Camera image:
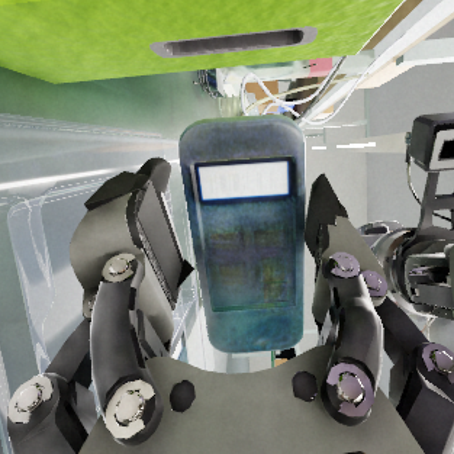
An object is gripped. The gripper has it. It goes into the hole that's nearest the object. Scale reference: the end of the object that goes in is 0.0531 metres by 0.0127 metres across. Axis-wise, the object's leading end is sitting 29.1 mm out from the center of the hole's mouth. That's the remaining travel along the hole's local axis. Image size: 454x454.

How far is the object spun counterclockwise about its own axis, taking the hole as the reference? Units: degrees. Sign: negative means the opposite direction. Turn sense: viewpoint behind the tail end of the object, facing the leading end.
-4

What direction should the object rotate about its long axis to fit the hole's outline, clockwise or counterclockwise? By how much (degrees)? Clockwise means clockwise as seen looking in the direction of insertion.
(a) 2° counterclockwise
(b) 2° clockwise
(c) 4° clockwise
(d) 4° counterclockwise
d

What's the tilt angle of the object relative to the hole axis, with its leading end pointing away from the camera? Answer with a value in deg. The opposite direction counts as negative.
-14

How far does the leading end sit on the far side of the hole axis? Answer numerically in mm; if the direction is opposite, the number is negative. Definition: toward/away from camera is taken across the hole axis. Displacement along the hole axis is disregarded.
-3.1

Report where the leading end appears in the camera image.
(239, 116)

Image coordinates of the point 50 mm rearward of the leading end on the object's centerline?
(248, 225)

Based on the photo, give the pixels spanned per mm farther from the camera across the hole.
1.0

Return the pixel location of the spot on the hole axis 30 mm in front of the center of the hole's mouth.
(239, 120)

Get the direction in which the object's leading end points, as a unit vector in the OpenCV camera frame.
[-0.06, -0.93, -0.37]

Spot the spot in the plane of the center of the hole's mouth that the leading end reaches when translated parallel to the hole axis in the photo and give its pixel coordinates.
(233, 40)

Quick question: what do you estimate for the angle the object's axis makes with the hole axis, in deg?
14°
